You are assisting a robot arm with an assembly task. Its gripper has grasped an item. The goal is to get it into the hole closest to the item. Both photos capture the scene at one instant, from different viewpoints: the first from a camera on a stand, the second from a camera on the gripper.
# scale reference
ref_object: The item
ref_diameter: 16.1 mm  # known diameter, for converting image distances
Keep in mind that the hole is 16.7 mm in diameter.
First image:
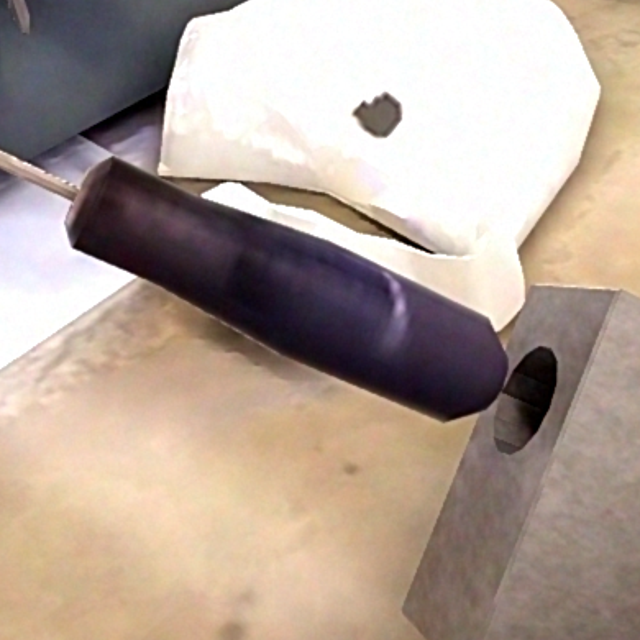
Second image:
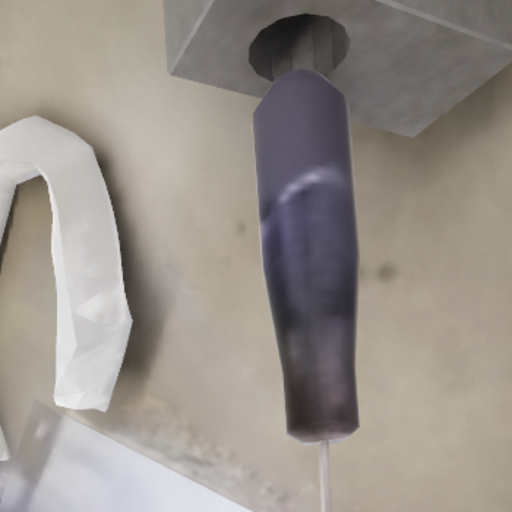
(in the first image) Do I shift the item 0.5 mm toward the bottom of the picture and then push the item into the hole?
No. Tilt the item's back end 3° further from the camera, pivoting on its leading end. Then make that move, and push it straight in.
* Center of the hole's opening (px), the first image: [524, 399]
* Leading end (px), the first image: [488, 380]
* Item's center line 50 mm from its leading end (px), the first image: [141, 224]
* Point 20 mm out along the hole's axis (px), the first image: [399, 347]
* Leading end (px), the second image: [298, 90]
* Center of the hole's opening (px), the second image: [298, 51]
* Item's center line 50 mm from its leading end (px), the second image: [319, 394]
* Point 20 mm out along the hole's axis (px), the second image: [305, 177]
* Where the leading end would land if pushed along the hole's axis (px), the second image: [296, 50]
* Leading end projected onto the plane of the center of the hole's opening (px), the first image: [525, 396]
